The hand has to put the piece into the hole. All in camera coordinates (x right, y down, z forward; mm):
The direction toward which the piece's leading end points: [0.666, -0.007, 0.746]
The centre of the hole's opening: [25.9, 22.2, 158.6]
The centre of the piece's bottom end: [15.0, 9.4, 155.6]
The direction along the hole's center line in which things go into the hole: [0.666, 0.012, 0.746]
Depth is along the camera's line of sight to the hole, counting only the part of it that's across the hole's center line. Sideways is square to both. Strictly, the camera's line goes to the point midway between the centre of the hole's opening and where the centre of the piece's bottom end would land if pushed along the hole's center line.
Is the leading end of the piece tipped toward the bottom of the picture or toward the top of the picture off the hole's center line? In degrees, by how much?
up, 1 degree
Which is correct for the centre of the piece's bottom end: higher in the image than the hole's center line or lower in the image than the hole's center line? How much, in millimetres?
higher, 14 mm
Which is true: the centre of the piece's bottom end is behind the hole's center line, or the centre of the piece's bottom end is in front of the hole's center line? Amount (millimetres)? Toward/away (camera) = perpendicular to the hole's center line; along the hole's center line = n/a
behind, 4 mm
